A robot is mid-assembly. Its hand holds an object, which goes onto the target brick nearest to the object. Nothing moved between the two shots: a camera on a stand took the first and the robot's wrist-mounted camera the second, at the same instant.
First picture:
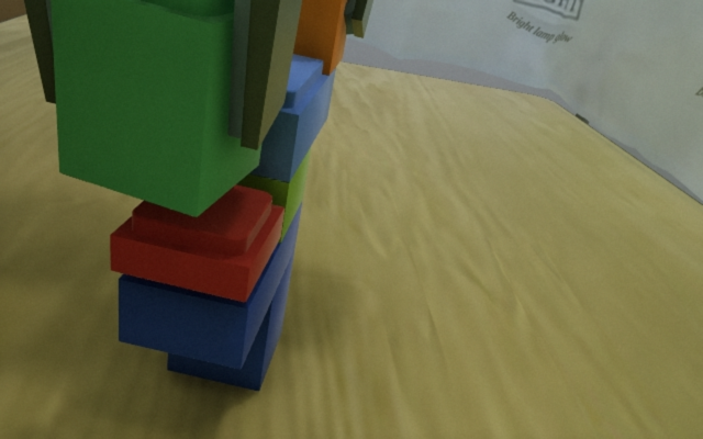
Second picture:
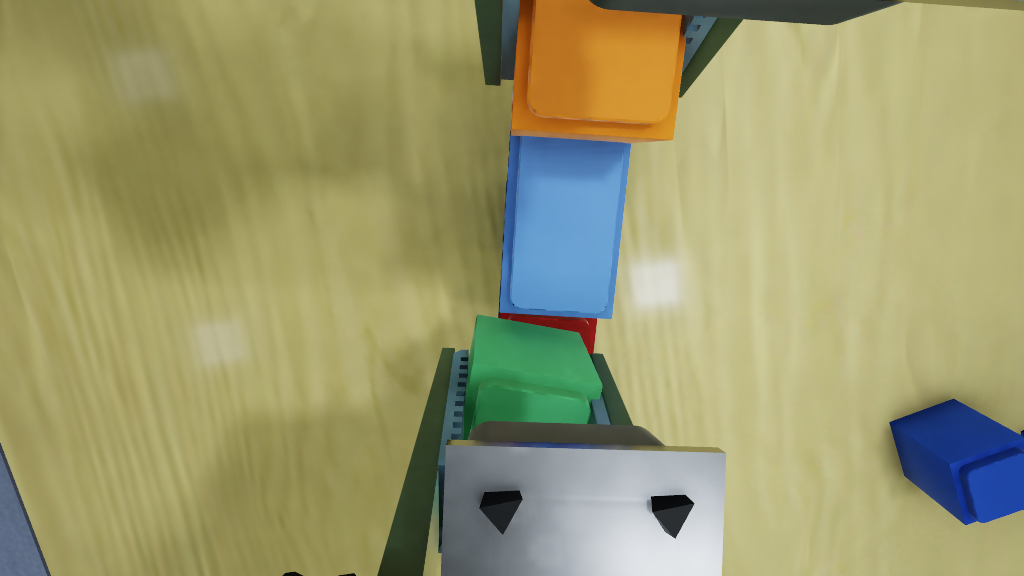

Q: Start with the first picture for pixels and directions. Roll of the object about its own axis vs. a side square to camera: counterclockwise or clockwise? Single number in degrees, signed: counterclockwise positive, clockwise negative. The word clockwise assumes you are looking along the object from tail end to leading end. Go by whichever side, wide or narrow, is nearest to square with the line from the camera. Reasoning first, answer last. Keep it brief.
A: Across its leading end, its midline runs from [106, 149] to [231, 189]
Square to the camera, that would run from [92, 163] to [238, 174]
So it's rolled about 30° clockwise
Answer: -30

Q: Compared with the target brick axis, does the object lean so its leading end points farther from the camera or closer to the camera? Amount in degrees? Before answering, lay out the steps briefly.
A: If it were straight, the object would be seen about 66° from end-on
It's seen about 64° from end-on
Its tail end leans 66 - 64 = 2° closer to the camera, so its leading end points farther from the camera
Answer: farther, 2°

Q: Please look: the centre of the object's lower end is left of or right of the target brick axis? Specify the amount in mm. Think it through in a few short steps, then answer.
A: Leading end at [168, 169], target brick at [207, 202]
Gap along the axis ≈ 7.4 mm
Pushed straight on, it lands at [167, 197]
Its miss has a component of 40.5 px left
Scale that way ≈ 4.36 px/mm
Offset = 40.5 / 4.36 = 9.3 mm
Answer: left, 9.3 mm

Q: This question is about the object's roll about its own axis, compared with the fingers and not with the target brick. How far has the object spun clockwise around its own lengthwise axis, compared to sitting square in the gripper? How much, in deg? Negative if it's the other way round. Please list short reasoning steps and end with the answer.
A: Across its leading end, its midline runs from [106, 149] to [231, 189]
Square in the fingers, that would run from [101, 153] to [235, 184]
So it's rolled about 9° clockwise
Answer: 9

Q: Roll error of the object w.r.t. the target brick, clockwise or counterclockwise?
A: clockwise

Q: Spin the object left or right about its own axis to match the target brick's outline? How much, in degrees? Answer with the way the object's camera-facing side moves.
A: right, 7°
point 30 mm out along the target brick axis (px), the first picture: [216, 79]
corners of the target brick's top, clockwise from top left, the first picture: [125, 213], [176, 170], [276, 192], [244, 241]
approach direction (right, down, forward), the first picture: [-0.18, 0.87, 0.45]
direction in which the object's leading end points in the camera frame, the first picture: [-0.20, 0.86, 0.47]
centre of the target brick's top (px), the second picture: [546, 358]
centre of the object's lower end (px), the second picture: [518, 371]
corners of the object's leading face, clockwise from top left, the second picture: [477, 313], [579, 332], [557, 425], [458, 408]
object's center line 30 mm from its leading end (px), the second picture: [523, 417]
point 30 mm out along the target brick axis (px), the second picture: [554, 397]
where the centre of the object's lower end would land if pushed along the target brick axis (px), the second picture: [517, 362]

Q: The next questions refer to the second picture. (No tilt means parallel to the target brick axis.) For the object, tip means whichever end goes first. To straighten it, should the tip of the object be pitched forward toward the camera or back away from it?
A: The tip should be pitched back away from the camera.
